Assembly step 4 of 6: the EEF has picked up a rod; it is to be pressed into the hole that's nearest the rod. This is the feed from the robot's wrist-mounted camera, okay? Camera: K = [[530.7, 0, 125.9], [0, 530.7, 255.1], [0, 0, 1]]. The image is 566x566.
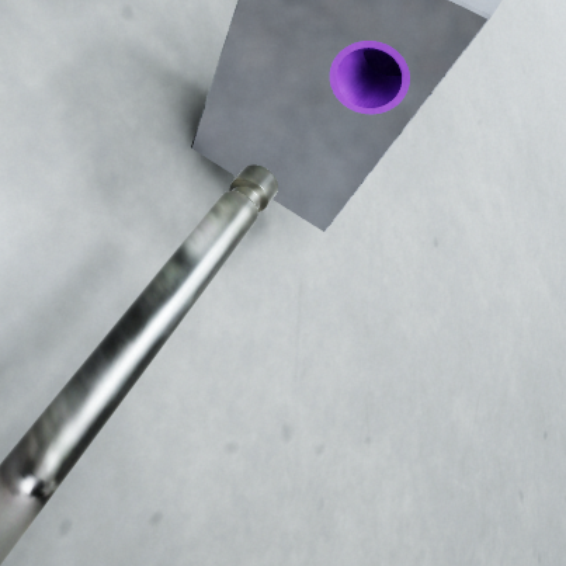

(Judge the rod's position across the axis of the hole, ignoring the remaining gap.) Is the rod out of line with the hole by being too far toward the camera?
No
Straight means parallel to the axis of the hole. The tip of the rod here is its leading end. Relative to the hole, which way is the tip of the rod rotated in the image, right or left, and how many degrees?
Left, 2 degrees
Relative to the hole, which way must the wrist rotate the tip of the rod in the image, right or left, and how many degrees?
Right, 2 degrees
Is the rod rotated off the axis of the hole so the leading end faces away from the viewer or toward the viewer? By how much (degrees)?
0°
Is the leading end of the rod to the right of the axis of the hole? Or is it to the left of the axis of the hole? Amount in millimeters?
3 mm left
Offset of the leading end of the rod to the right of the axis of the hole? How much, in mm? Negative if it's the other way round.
-3
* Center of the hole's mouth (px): (367, 79)
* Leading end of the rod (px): (259, 180)
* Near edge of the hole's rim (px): (389, 54)
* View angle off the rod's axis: 46°
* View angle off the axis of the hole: 32°
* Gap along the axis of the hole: 19 mm
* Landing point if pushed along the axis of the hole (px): (303, 129)
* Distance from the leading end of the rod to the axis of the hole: 18 mm
